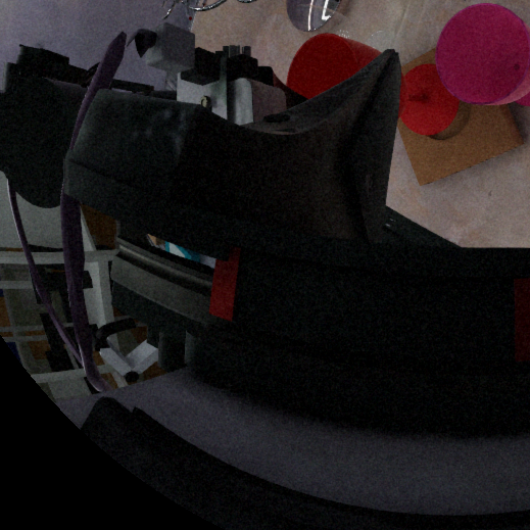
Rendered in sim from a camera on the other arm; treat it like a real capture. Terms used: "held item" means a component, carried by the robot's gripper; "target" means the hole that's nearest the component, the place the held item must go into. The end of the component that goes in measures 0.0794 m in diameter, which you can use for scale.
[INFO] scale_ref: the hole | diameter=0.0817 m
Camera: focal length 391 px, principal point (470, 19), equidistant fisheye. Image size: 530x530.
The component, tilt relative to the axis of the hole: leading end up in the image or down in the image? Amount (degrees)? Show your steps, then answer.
Leading end at (427, 99)
50 mm back along its center line: (402, 96)
If it were straight, that would be at (402, 97)
The difference has a component of 0.4 px up in the image
At about 1.0 px/mm, that's 0.4 / 1.0 = 0.4 mm
Its rear end leans asin(0.4 / 50) = 0° that way
Answer: 0°

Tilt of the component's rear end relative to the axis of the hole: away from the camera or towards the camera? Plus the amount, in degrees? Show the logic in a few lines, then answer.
If it were straight, the component would be seen about 29° from end-on
It's seen about 30° from end-on
Its rear end leans 30 - 29 = 1° away from the camera, so its leading end points towards the camera
Answer: away, 1°

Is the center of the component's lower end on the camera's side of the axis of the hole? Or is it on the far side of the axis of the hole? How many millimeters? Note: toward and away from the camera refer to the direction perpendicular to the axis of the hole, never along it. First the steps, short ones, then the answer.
Leading end at (427, 99), hole at (439, 106)
Gap along the axis ≈ 41.1 mm
Pushed straight in, it lands at (443, 100)
Its miss has a component of 3.9 px towards the camera
Scale that way ≈ 0.74 px/mm
Offset = 3.9 / 0.74 = 5.3 mm
Answer: camera's side, 5.3 mm

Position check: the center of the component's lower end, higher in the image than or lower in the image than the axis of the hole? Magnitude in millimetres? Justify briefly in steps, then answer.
Leading end at (427, 99), hole at (439, 106)
Gap along the axis ≈ 41.1 mm
Pushed straight in, it lands at (443, 100)
Its miss has a component of 5.7 px up in the image
Scale that way ≈ 0.83 px/mm
Offset = 5.7 / 0.83 = 6.9 mm
Answer: higher, 6.9 mm
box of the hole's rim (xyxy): [410, 72, 470, 139]
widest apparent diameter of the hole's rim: 67 px
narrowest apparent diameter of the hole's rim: 60 px
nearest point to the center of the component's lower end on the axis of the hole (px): (422, 105)
